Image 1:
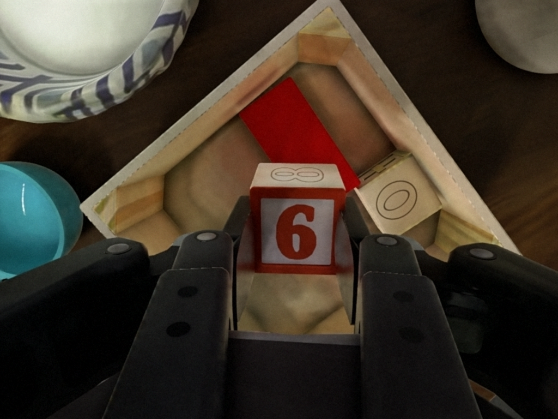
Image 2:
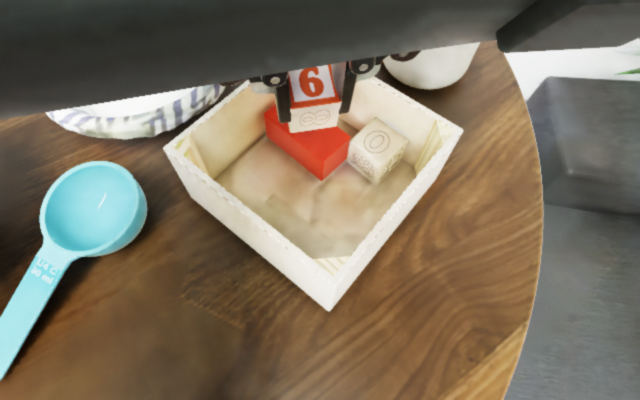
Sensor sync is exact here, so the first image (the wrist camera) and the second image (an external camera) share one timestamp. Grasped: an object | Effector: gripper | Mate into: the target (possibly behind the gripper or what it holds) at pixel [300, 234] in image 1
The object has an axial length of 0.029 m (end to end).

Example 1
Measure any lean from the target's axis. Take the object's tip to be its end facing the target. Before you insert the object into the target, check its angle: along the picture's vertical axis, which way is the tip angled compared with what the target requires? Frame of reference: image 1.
Up
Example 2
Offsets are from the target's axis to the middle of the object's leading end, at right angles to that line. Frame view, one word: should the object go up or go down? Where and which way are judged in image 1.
down
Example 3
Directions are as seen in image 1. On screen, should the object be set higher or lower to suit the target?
lower
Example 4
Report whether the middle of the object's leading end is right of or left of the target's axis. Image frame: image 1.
Left
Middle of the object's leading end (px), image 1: [296, 200]
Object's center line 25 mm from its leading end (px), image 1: [296, 227]
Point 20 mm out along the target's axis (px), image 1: [300, 249]
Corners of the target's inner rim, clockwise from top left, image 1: [93, 208], [329, 6], [513, 262], [277, 418]
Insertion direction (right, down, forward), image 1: [0.05, -0.19, 0.98]
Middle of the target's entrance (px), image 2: [317, 138]
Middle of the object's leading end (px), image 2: [309, 109]
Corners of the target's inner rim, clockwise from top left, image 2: [172, 147], [305, 39], [454, 130], [333, 276]
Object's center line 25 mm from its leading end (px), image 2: [310, 85]
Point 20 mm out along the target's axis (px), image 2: [317, 117]
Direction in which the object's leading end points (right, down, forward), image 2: [-0.06, 0.30, 0.95]
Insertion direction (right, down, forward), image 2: [-0.02, 0.46, 0.89]
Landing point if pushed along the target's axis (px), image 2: [309, 119]
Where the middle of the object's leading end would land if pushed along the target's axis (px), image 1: [296, 196]
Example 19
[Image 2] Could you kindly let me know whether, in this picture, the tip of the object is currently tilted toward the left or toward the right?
The tip is tilted toward the left.
